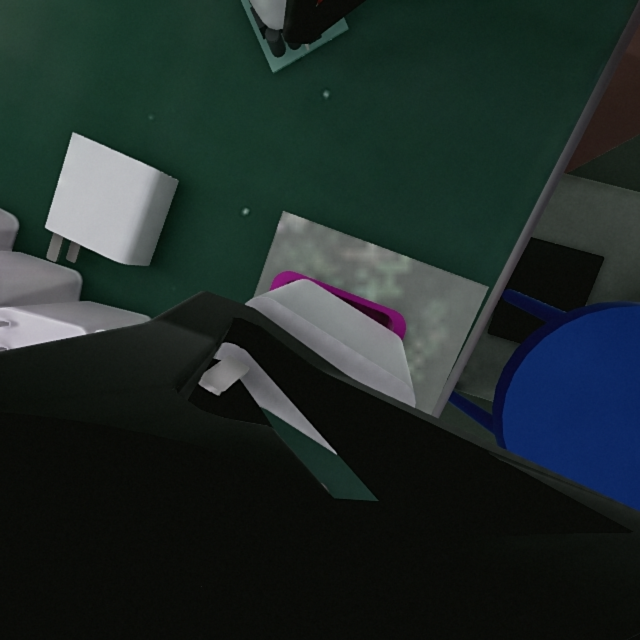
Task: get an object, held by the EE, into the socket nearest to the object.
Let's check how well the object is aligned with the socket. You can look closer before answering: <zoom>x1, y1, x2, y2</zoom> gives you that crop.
<zoom>180, 210, 410, 440</zoom>
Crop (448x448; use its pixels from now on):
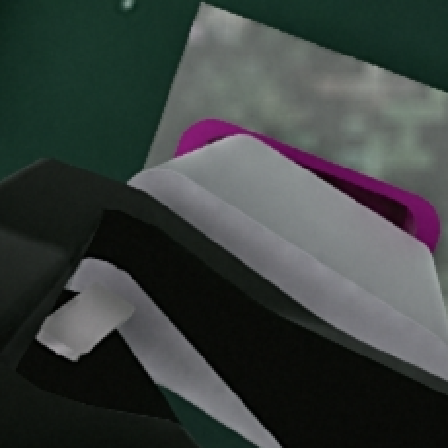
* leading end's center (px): (303, 244)
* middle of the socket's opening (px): (292, 226)
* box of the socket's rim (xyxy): [167, 127, 425, 326]
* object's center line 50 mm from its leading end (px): (257, 335)
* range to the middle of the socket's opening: 15.3 cm
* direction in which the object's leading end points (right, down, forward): [0.16, -0.20, 0.97]

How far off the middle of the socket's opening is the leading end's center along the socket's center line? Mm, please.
Unclear when looking along the axis: probably 2 to 18 mm. A side view would help.
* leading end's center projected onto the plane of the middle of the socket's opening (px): (309, 235)
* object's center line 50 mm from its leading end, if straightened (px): (267, 305)

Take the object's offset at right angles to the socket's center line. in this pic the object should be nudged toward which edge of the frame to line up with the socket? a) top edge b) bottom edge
a

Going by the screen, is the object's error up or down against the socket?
The error is down on the screen.

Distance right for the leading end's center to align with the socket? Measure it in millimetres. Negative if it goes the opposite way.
-4

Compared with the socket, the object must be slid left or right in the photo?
Left

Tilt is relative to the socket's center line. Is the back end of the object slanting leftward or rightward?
It slants leftward.

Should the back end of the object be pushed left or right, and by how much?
Right, 1.5°

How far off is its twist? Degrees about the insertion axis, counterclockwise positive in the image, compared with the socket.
-11.1

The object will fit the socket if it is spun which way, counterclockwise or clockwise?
counterclockwise

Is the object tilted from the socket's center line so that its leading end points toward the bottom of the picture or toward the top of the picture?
up
